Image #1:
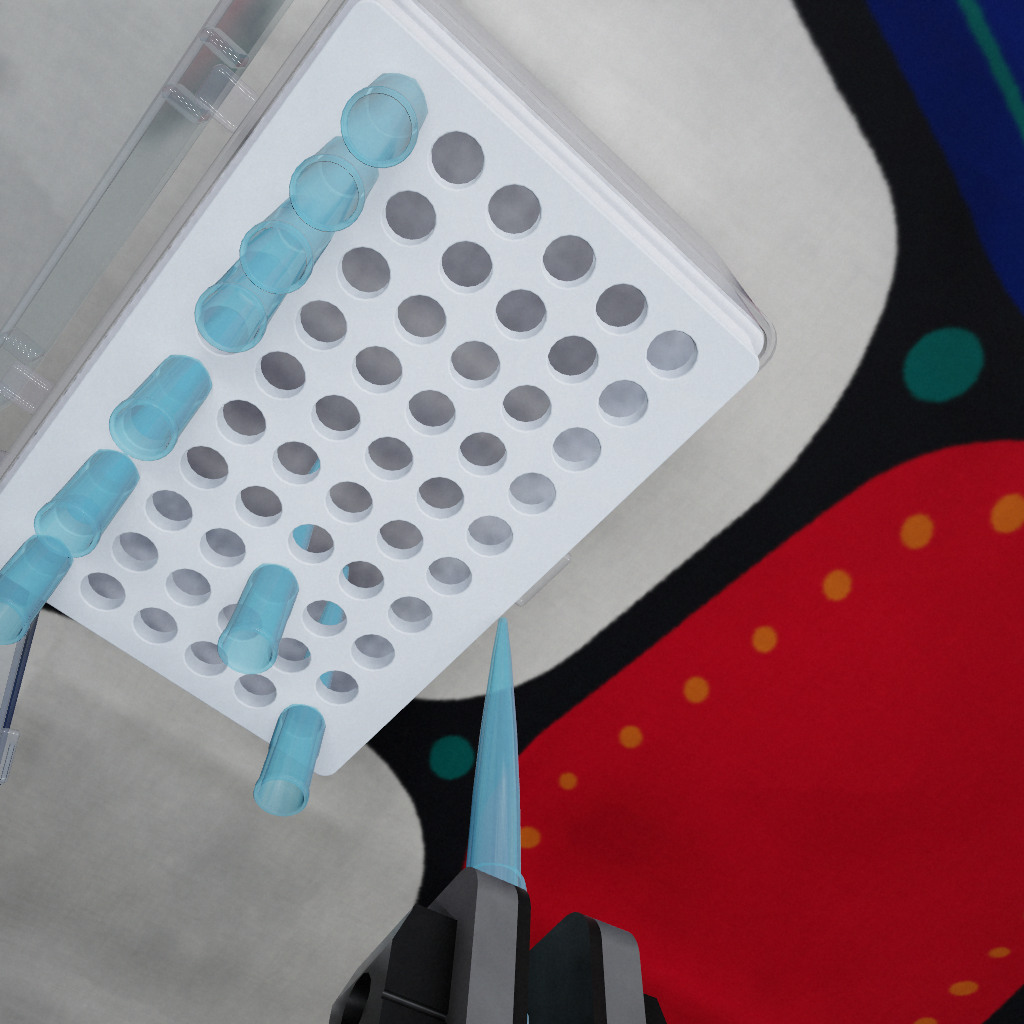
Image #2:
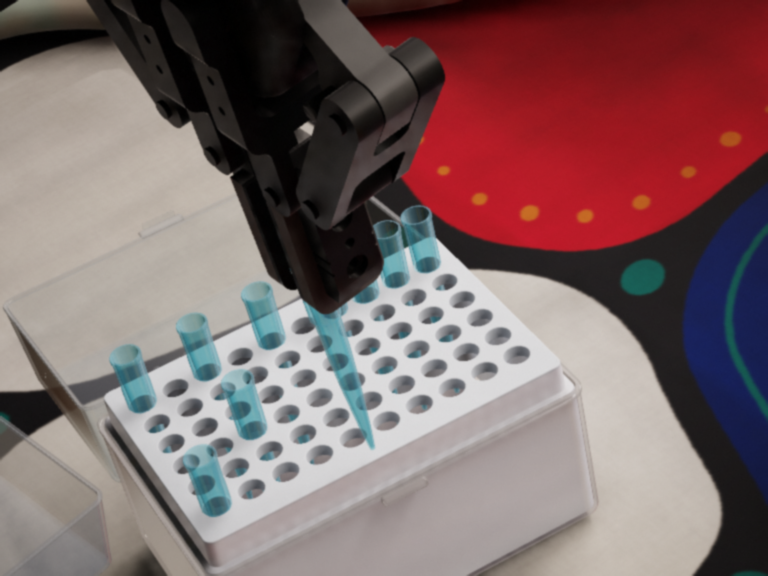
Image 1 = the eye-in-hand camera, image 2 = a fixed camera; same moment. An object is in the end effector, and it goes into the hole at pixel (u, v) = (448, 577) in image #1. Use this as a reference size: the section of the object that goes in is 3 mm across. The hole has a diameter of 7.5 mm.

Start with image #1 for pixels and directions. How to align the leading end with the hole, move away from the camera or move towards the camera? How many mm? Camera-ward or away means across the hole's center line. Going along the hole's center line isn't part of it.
Towards, 5.5 mm
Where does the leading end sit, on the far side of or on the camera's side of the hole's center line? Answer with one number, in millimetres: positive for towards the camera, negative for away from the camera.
-5.5
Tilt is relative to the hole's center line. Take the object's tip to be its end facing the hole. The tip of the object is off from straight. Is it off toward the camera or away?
toward
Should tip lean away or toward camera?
away
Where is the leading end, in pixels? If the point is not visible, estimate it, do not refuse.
(502, 620)
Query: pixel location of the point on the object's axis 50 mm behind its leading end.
(493, 870)
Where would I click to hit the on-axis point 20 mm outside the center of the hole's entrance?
(439, 646)
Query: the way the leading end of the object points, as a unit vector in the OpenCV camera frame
[0.02, -0.55, 0.83]
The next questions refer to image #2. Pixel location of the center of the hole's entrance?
(352, 437)
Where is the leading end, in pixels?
(372, 448)
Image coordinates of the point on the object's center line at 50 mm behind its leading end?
(327, 320)
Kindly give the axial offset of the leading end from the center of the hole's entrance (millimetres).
3.5 mm
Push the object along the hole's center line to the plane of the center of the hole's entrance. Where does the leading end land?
(375, 457)
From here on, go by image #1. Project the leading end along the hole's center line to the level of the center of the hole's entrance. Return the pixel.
(503, 609)
